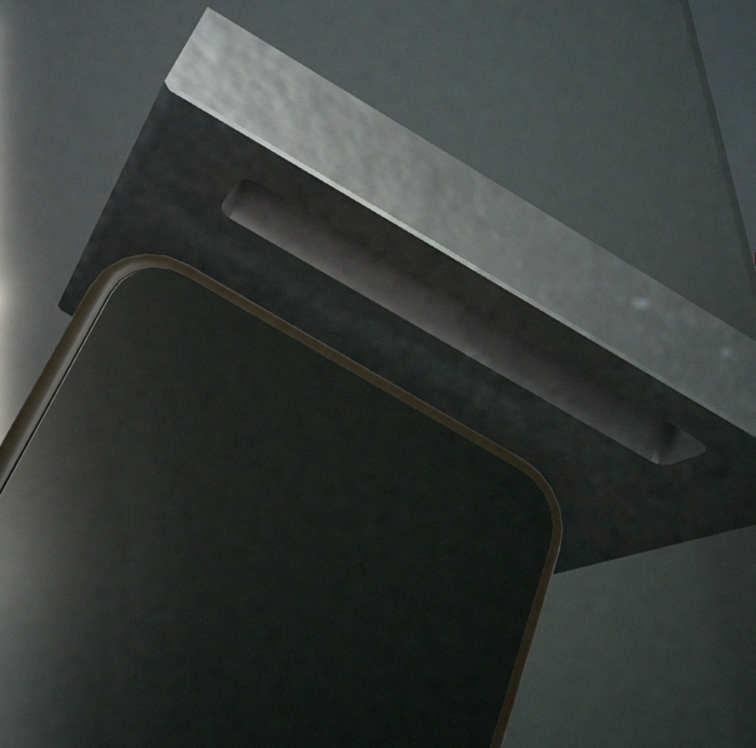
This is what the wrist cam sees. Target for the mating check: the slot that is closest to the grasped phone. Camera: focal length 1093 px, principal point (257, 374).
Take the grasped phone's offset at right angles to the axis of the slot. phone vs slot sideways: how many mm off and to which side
13.4 mm, left
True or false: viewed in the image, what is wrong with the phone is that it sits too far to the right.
False
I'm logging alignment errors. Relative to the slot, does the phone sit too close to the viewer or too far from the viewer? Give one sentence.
It sits too far from the viewer.
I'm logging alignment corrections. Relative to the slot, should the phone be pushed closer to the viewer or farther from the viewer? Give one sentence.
It should be pushed closer to the viewer.
